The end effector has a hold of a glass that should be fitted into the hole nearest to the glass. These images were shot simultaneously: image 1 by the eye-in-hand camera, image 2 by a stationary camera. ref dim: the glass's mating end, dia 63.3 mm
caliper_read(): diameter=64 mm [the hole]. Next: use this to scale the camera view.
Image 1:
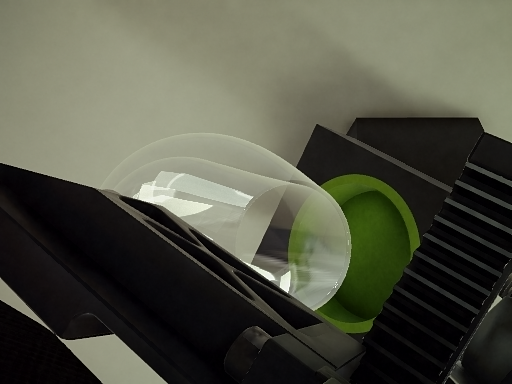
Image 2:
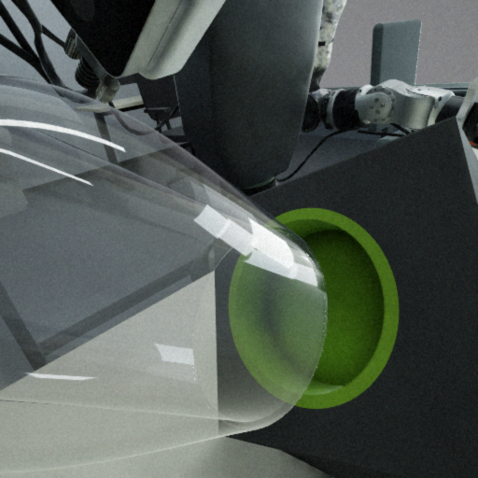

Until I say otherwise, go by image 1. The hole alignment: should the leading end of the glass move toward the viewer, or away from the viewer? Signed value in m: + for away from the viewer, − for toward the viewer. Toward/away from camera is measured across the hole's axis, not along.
-0.007
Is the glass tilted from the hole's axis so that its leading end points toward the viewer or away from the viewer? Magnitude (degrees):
Away, 13 deg
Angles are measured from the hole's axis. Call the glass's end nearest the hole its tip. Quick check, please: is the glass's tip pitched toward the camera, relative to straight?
No
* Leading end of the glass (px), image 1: (288, 246)
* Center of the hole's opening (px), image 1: (346, 251)
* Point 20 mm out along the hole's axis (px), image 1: (319, 248)
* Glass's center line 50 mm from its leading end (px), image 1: (215, 238)
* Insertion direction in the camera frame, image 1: [0.72, 0.15, 0.68]
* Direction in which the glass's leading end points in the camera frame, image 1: [0.55, 0.15, 0.82]
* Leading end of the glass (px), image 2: (247, 318)
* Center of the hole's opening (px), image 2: (297, 302)
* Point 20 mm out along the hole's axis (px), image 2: (263, 300)
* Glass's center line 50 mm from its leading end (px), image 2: (71, 273)
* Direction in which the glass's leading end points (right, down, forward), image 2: [0.75, 0.33, 0.57]
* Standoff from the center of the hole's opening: 0.033 m
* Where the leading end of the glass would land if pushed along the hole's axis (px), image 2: (306, 318)
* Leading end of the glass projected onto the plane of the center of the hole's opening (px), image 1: (334, 251)
